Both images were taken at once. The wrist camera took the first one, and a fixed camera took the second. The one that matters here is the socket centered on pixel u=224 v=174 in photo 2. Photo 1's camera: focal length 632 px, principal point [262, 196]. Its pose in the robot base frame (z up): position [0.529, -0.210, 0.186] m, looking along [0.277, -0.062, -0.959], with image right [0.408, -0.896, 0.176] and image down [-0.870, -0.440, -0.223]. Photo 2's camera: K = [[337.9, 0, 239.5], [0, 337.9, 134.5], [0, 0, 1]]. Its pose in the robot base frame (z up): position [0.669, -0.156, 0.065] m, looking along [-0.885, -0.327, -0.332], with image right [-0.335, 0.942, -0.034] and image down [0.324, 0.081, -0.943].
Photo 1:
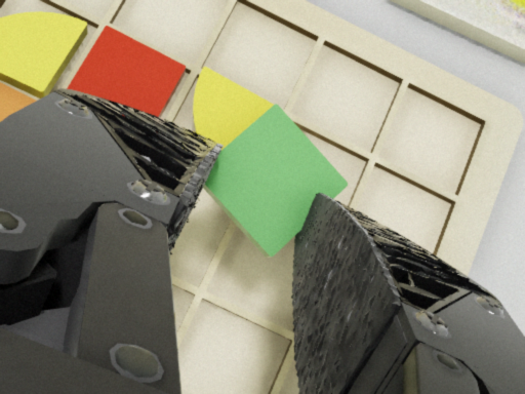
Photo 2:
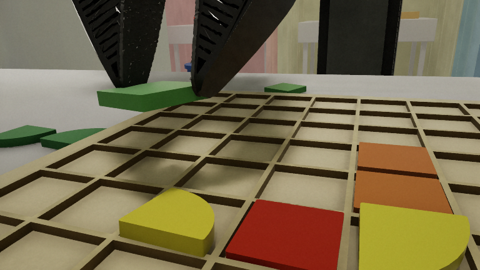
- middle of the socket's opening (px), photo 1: [175, 222]
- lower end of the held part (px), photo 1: [269, 182]
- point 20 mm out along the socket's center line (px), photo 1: [178, 207]
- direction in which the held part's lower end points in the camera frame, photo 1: [-0.20, 0.15, 0.97]
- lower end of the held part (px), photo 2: [155, 101]
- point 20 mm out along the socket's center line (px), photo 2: [221, 123]
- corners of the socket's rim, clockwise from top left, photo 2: [172, 186], [206, 156], [270, 163], [248, 197]
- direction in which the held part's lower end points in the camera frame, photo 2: [0.06, 0.96, 0.26]
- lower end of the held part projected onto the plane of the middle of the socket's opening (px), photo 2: [165, 184]
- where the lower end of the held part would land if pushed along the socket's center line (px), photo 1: [250, 208]

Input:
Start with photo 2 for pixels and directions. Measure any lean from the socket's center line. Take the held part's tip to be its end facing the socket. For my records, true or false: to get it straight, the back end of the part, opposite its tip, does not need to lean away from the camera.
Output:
True

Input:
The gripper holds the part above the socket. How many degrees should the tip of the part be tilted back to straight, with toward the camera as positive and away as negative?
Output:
-4.3°

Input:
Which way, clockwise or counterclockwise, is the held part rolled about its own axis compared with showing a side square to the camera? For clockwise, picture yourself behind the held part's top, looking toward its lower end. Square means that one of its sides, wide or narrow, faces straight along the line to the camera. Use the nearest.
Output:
counterclockwise

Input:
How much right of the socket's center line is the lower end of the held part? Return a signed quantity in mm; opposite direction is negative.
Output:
-21.7

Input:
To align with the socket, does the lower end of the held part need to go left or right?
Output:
right

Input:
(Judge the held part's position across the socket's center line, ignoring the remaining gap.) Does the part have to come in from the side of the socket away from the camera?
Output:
No

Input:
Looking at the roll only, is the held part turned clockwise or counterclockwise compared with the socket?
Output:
clockwise

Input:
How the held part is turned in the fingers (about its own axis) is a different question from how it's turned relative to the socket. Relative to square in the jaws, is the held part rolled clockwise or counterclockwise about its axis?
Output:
clockwise

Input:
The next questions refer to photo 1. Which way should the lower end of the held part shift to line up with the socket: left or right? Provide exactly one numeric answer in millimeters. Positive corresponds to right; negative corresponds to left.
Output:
-21.4
